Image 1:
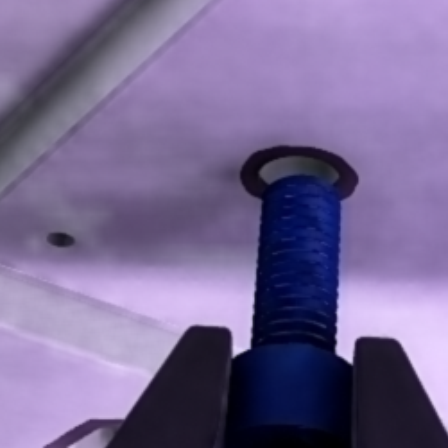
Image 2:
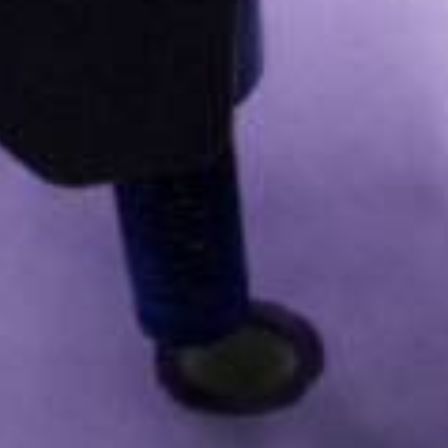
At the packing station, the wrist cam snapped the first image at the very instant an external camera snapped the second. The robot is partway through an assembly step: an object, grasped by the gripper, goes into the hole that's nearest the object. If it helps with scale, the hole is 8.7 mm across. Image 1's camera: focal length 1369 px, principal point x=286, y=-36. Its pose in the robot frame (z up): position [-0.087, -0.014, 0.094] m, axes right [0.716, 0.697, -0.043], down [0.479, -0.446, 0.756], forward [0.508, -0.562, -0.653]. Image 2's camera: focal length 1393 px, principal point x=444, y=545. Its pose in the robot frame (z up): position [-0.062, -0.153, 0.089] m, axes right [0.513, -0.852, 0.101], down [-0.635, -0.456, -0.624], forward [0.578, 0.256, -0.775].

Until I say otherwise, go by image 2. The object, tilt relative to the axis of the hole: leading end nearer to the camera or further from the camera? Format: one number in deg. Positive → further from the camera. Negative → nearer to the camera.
+1
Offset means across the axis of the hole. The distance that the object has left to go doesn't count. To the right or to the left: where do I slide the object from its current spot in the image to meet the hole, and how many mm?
To the right, 3 mm
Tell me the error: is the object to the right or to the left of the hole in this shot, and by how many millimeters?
To the left, 3 millimeters
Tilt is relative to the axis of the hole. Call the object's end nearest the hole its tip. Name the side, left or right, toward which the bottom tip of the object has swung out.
right
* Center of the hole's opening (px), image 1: x=298, y=178
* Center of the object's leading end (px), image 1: x=301, y=198
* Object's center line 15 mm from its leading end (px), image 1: x=294, y=327
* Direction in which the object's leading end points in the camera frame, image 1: [0.06, -0.71, 0.70]
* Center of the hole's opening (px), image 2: x=239, y=354
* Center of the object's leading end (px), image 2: x=193, y=310
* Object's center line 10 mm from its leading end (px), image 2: x=178, y=200
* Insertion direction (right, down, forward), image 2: [-0.10, 0.62, 0.78]
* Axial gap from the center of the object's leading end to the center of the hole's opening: 4 mm
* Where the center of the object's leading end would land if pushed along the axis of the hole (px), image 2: x=195, y=354
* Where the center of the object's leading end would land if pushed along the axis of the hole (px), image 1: x=303, y=162
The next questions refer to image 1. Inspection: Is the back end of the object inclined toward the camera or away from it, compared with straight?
The back end is inclined 4° toward the camera.
